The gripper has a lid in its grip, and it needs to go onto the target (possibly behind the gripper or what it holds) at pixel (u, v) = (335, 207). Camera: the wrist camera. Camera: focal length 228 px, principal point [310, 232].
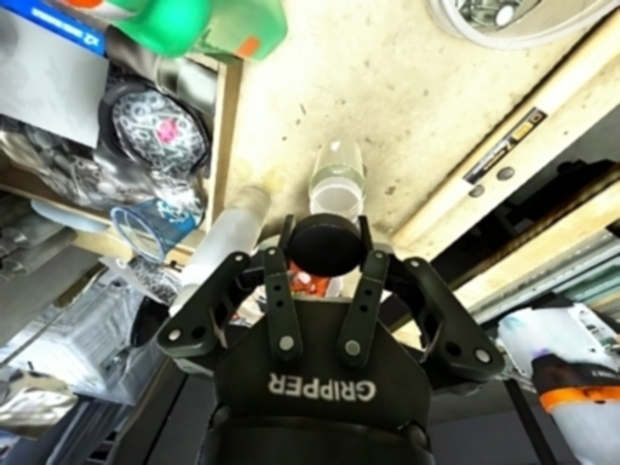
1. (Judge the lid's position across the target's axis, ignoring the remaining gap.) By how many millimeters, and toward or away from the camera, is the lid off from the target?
10.4 mm away from the camera.
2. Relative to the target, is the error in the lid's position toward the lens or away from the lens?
Away from the lens
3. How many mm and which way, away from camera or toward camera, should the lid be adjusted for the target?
10.4 mm toward the camera.
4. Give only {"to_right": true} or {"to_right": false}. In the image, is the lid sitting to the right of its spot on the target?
{"to_right": false}
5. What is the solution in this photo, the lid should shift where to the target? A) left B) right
B
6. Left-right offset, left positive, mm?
5.1 mm
